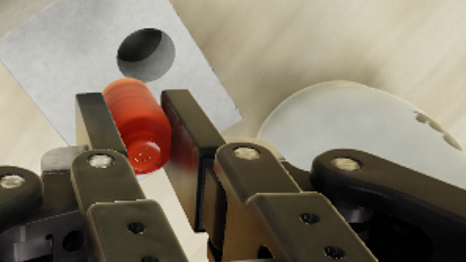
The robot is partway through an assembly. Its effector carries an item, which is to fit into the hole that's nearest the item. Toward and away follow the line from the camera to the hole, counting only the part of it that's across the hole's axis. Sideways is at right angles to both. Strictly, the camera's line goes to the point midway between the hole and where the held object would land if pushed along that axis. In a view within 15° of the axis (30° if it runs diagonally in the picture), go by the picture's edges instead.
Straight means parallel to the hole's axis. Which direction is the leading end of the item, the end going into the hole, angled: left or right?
right
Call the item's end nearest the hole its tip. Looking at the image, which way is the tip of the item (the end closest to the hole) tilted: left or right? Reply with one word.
right
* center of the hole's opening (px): (146, 55)
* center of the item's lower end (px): (125, 101)
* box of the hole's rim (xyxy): [116, 28, 175, 82]
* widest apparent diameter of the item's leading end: 55 px
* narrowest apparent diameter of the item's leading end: 47 px
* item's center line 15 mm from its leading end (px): (134, 128)
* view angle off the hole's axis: 28°
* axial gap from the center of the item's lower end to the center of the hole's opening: 23.8 mm
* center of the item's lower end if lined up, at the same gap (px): (165, 88)
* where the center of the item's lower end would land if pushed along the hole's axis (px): (109, 67)
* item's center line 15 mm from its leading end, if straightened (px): (137, 126)
